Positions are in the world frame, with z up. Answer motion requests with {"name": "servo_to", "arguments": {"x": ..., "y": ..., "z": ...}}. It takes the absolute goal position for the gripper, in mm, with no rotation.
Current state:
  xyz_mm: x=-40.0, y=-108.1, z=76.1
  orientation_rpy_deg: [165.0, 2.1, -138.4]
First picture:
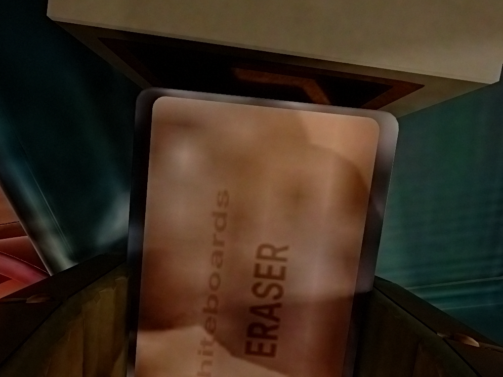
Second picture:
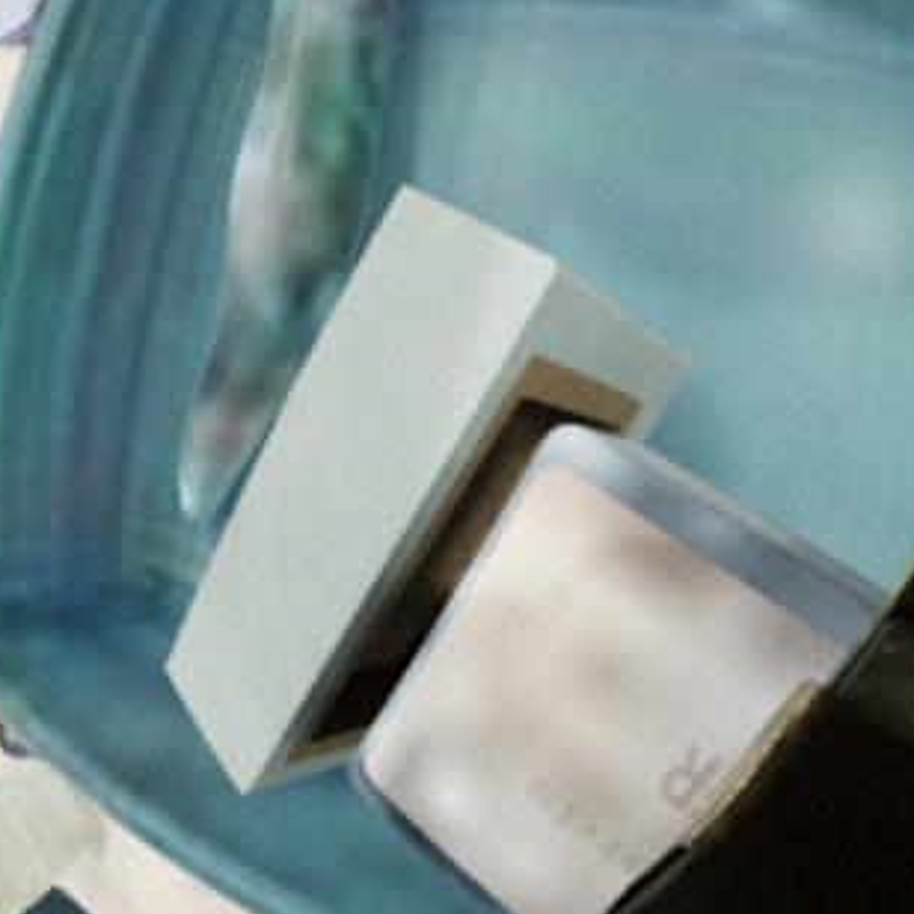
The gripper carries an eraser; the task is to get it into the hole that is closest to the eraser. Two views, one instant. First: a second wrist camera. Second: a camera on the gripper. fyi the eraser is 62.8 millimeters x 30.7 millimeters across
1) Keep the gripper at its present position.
{"name": "servo_to", "arguments": {"x": -40.0, "y": -108.1, "z": 76.1}}

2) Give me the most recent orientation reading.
[165.0, 2.1, -138.4]
